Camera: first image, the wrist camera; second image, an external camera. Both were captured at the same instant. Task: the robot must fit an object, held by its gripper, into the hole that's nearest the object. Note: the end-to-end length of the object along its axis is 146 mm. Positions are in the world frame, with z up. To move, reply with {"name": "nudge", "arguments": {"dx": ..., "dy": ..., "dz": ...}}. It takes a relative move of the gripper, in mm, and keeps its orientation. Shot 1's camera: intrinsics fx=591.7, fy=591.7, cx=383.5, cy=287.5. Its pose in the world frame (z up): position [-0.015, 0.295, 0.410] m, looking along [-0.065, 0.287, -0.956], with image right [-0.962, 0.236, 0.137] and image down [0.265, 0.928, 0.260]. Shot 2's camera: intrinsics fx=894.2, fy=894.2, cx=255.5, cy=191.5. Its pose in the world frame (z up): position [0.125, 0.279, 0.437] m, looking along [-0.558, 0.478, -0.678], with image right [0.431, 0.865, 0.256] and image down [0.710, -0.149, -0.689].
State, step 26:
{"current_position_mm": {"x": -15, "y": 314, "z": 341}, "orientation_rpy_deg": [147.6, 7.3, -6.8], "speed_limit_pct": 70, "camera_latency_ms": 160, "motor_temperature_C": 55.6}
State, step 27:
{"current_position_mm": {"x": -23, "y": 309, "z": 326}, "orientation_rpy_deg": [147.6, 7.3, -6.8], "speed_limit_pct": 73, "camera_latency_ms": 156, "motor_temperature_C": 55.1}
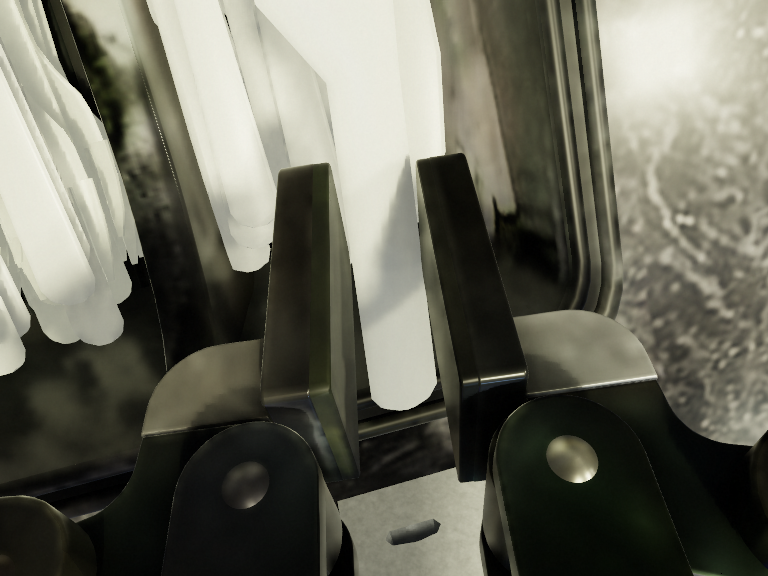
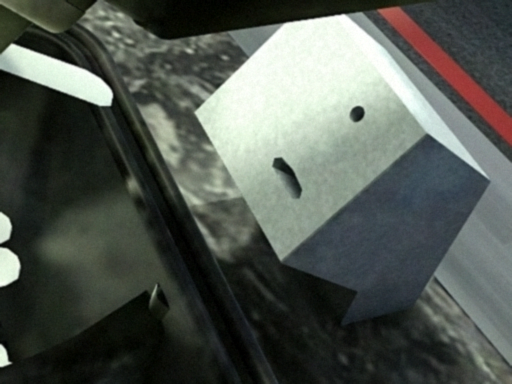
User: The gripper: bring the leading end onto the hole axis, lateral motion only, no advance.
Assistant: {"name": "nudge", "arguments": {"dx": 5, "dy": 2, "dz": 3}}

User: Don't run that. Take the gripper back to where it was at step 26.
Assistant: {"name": "nudge", "arguments": {"dx": 8, "dy": 5, "dz": 15}}

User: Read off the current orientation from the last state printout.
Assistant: [147.6, 7.3, -6.8]
